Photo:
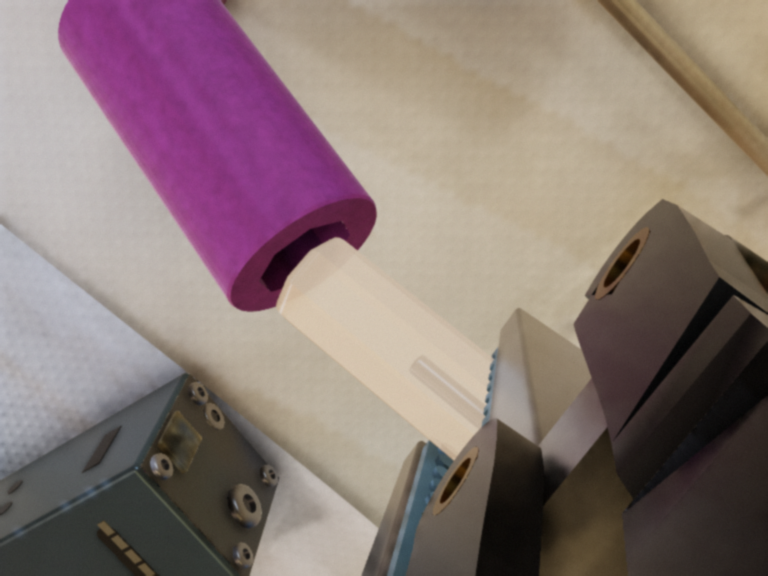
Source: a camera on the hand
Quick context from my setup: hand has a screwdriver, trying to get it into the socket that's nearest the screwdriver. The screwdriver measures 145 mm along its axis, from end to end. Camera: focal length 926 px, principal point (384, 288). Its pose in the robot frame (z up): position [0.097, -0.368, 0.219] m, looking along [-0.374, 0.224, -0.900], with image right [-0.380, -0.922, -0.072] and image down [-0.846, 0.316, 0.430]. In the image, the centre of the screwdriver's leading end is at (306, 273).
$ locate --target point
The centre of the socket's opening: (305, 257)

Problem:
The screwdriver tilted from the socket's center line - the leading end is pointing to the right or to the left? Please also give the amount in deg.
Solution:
Left, 14°

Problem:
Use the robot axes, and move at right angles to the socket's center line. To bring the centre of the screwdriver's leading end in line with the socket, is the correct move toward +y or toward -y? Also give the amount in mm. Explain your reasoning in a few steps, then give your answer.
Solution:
Move to the right ≈ 1.4 mm, along [0.16, -0.92, -0.36]
Move further from the camera ≈ 10.3 mm, along [-0.64, 0.18, -0.74]
y: 1.4 × -0.92 + 10.3 × 0.18 = 0.6 mm
Answer: +y, 0.6 mm

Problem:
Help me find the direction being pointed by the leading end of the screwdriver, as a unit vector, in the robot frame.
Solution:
[0.70, 0.56, -0.43]

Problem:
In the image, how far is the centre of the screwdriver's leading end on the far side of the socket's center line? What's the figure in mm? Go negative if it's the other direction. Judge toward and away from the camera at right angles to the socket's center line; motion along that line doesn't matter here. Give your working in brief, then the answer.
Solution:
Leading end at (306, 273), socket at (305, 257)
Gap along the axis ≈ 6.6 mm
Pushed straight in, it lands at (283, 241)
Its miss has a component of 24.9 px nearer to the camera
Scale that way ≈ 2.41 px/mm
Offset = 24.9 / 2.41 = 10.3 mm
Answer: -10.3

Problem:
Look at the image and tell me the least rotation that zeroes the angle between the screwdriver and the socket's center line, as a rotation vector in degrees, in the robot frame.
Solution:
[-10, 4, -10]
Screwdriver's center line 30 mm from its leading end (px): (456, 396)
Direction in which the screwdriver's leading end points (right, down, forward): [-0.75, -0.60, 0.25]
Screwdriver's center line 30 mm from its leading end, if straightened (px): (418, 431)
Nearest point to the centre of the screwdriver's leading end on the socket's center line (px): (327, 287)
